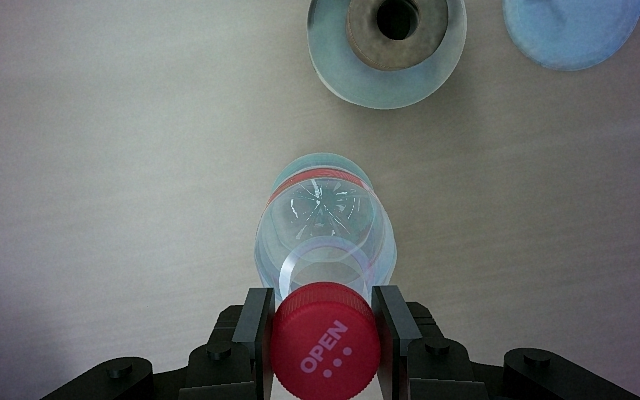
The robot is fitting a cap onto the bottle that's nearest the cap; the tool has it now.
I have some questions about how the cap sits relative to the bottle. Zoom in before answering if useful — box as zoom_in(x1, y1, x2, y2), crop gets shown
zoom_in(210, 170, 430, 390)
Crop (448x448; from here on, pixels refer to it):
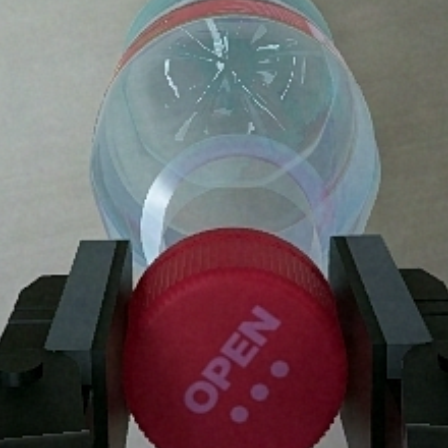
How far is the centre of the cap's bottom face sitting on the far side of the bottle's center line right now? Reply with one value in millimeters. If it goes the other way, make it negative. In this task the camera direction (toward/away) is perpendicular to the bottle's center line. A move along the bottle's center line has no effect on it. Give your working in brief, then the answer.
Leading end at (232, 328), bottle at (238, 230)
Gap along the axis ≈ 32.4 mm
Pushed straight on, it lands at (229, 244)
Its miss has a component of 14.1 px farther from the camera
Scale that way ≈ 5.79 px/mm
Offset = 14.1 / 5.79 = 2.4 mm
=> 2.4
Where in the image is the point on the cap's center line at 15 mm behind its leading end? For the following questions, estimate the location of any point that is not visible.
(235, 378)
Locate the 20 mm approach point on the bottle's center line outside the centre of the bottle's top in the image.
(240, 276)
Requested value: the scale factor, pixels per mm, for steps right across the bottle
6.1
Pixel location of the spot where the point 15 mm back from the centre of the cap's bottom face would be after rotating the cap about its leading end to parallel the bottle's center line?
(234, 380)
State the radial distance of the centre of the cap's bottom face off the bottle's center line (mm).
2.9 mm
